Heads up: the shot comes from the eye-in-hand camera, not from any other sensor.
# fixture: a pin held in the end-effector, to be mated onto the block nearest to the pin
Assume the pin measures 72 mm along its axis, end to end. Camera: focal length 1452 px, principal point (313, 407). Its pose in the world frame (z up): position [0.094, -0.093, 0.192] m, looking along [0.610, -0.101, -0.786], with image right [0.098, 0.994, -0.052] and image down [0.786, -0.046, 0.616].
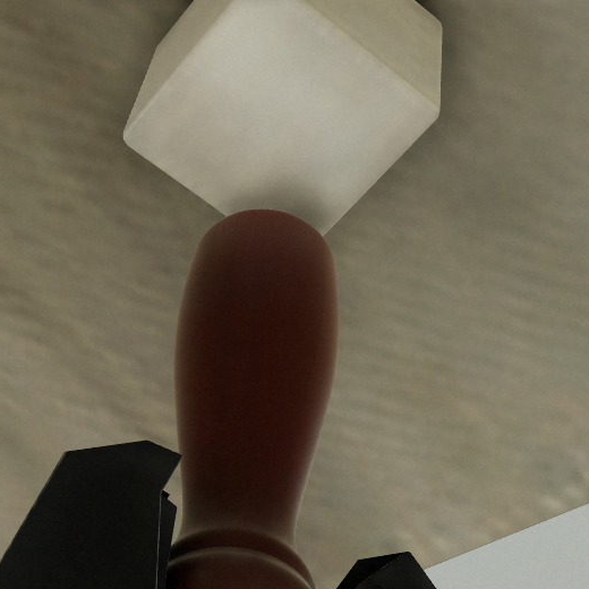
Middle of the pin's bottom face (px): (264, 268)
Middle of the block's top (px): (278, 129)
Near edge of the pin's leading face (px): (273, 205)
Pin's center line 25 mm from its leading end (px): (252, 388)
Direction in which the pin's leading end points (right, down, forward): [0.03, -0.61, 0.79]
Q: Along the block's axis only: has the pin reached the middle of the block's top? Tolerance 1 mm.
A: No
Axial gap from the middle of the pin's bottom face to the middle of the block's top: 9.1 mm
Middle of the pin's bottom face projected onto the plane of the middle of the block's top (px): (270, 230)
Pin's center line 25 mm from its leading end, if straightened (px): (246, 389)
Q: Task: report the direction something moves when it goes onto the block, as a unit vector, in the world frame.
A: [0.00, 0.00, -1.00]
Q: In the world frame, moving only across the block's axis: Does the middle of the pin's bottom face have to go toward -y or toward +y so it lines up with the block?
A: +y
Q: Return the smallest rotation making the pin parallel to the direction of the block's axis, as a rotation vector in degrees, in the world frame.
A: [1, 0, 0]
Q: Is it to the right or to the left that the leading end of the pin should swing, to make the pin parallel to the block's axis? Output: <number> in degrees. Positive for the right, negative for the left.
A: 1.4
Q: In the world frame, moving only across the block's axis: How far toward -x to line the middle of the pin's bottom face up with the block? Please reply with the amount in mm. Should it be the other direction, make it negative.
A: 14.2
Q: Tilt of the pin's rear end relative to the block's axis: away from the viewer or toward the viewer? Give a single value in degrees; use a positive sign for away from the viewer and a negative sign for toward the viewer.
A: -0.6
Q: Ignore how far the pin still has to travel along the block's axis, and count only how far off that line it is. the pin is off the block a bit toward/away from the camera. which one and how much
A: away, 14.5 mm
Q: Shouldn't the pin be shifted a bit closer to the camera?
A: Yes
